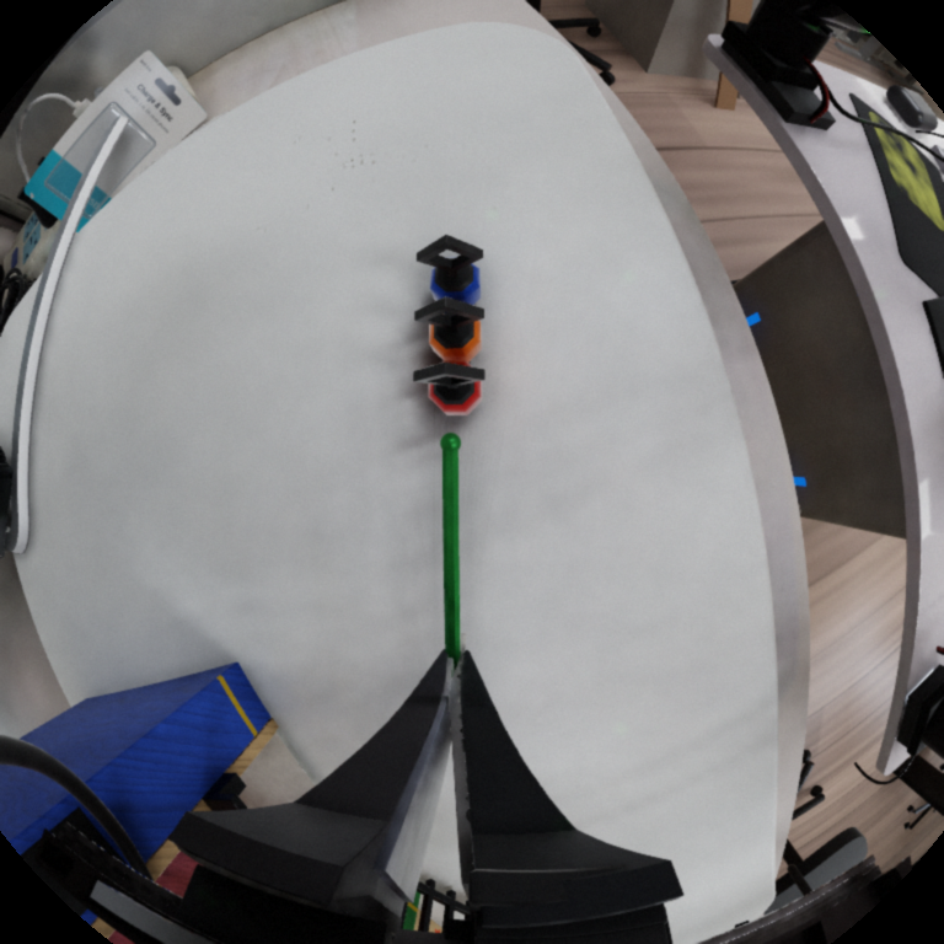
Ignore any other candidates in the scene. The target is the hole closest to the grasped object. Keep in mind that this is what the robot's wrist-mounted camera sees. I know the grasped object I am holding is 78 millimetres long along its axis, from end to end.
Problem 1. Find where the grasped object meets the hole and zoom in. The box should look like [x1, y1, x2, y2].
[280, 240, 610, 570]
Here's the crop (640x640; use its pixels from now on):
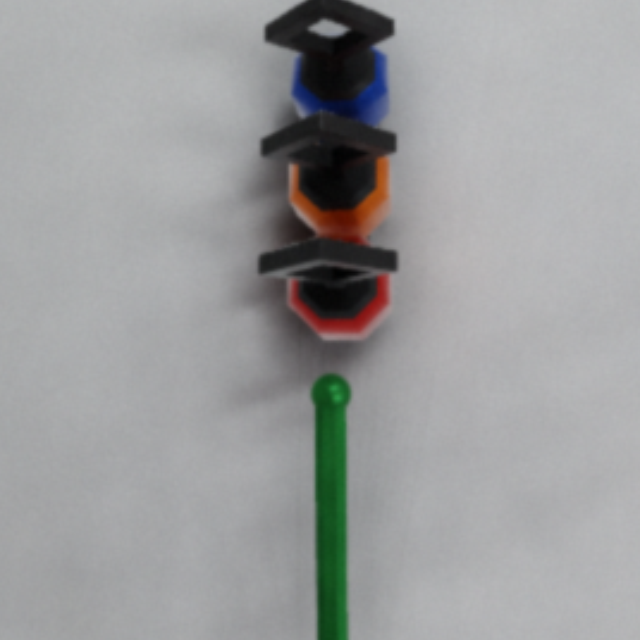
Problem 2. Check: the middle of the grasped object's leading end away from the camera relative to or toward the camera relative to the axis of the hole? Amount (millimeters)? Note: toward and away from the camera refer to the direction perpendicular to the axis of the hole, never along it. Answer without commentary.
Toward, 3.1 mm
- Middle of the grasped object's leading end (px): [330, 373]
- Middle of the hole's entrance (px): [328, 153]
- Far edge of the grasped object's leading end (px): [330, 375]
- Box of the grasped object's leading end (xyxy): [312, 371, 349, 375]
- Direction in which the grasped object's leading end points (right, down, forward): [-0.01, -1.00, 0.02]
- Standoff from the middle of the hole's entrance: 31.1 mm
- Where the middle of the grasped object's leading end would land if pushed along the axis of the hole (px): [330, 146]
